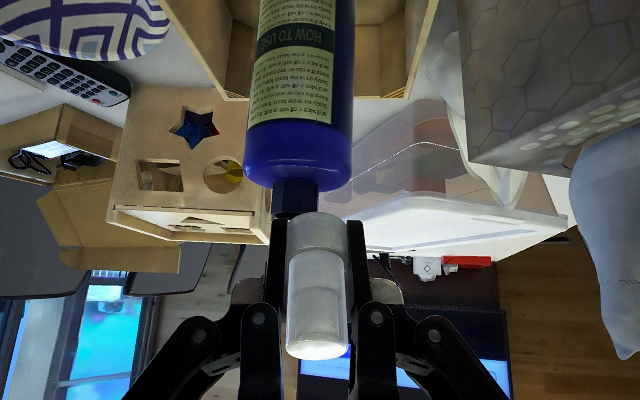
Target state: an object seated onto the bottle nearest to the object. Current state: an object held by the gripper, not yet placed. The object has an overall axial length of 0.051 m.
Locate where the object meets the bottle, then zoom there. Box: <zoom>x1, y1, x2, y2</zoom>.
<zoom>230, 200, 420, 390</zoom>
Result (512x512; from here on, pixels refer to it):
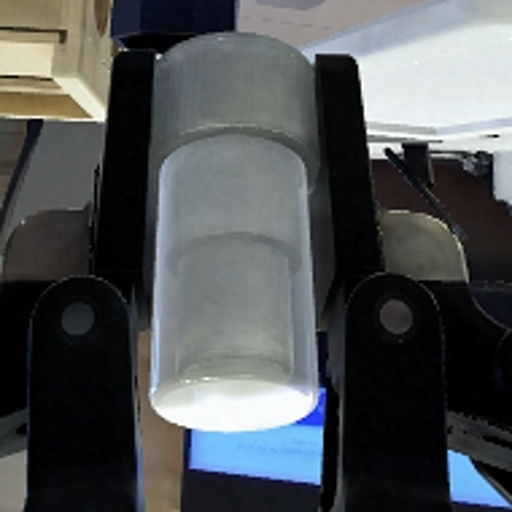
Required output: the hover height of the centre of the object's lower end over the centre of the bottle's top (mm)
6.8 mm
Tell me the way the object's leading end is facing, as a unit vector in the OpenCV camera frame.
[-0.01, -0.74, 0.67]
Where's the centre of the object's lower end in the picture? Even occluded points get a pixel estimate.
[232, 85]
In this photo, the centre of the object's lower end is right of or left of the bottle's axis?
Right
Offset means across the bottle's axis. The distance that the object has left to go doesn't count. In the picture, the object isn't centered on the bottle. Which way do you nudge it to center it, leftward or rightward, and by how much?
Leftward, 10.0 mm
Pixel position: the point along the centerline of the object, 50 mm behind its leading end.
[234, 398]
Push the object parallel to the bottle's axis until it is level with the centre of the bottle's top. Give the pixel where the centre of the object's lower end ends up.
[234, 44]
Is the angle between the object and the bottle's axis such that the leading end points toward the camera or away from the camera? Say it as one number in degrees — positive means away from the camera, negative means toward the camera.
28
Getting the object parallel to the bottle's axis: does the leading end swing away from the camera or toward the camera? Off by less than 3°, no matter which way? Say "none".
Toward
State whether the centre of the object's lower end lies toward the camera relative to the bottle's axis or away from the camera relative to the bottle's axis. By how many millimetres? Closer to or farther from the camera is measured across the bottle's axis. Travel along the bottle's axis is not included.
Unclear from this view: somewhere between 6.0 mm toward and 4.0 mm away. I'd look again from closer, or from another side.
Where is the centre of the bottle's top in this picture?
[174, 44]
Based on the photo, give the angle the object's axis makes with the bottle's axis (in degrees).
28°
